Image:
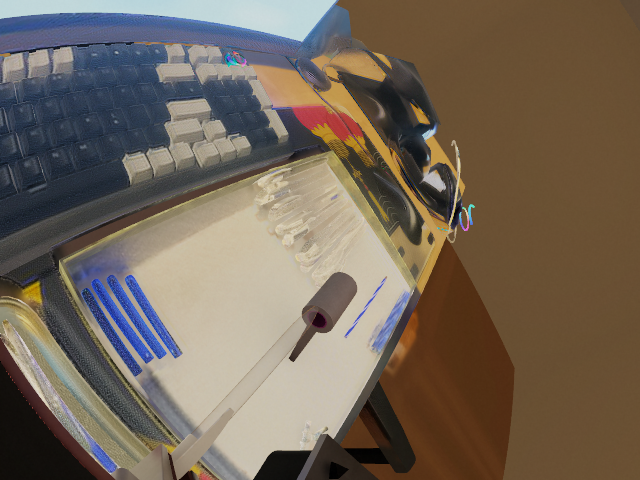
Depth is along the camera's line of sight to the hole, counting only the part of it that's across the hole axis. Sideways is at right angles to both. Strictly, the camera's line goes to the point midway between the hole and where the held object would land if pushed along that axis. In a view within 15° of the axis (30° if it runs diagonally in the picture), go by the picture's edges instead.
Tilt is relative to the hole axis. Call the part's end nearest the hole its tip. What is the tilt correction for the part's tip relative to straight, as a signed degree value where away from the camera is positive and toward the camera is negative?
+5.8°

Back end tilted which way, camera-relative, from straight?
Away from the camera.

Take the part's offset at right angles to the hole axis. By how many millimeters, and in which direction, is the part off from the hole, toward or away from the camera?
10 mm toward the camera

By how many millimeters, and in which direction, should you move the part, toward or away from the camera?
10 mm away from the camera

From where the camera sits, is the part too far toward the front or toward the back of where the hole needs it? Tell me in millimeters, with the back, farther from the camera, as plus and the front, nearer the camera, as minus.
-10 mm
